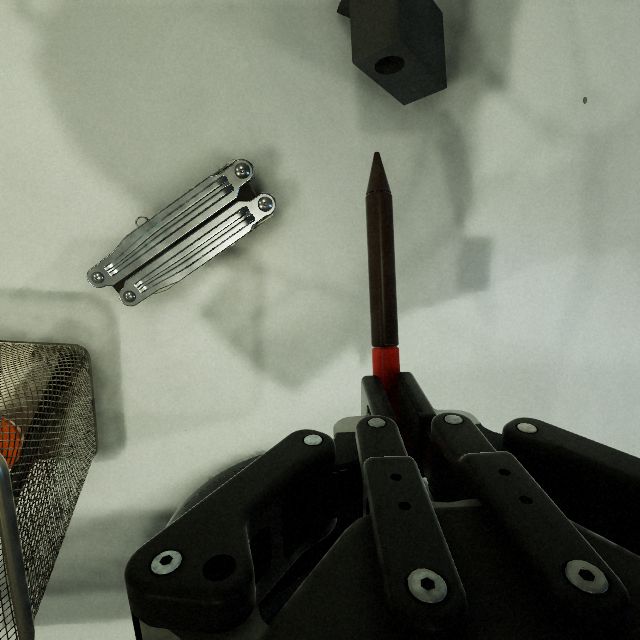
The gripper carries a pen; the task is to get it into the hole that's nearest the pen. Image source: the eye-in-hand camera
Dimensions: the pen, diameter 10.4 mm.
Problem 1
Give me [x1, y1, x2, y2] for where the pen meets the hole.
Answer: [280, 30, 510, 260]
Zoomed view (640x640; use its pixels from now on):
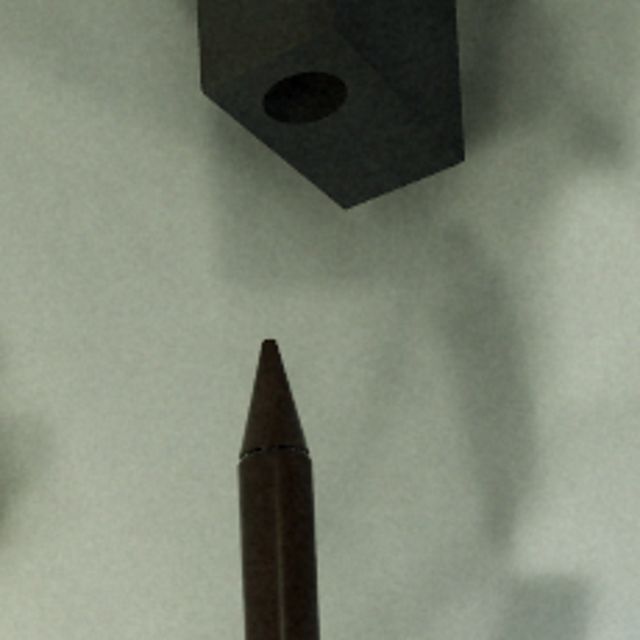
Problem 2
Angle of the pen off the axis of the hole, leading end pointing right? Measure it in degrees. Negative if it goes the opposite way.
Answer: 0
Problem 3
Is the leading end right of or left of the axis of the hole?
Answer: left
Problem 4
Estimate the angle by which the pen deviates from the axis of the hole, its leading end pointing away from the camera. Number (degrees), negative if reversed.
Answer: -1
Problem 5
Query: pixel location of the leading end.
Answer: (269, 341)
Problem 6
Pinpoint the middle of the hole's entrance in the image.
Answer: (304, 98)
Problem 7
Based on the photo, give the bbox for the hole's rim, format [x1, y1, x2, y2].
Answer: [262, 71, 347, 124]
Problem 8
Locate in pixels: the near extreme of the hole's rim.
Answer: (304, 72)
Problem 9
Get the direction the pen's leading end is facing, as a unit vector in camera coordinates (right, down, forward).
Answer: [-0.04, -1.00, 0.02]
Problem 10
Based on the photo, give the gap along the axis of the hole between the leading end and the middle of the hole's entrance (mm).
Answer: 33.9
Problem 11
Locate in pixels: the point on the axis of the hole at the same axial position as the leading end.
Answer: (317, 337)
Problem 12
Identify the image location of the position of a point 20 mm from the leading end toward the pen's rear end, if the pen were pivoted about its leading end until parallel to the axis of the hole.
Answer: (276, 483)
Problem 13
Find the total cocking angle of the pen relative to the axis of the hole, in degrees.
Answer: 1
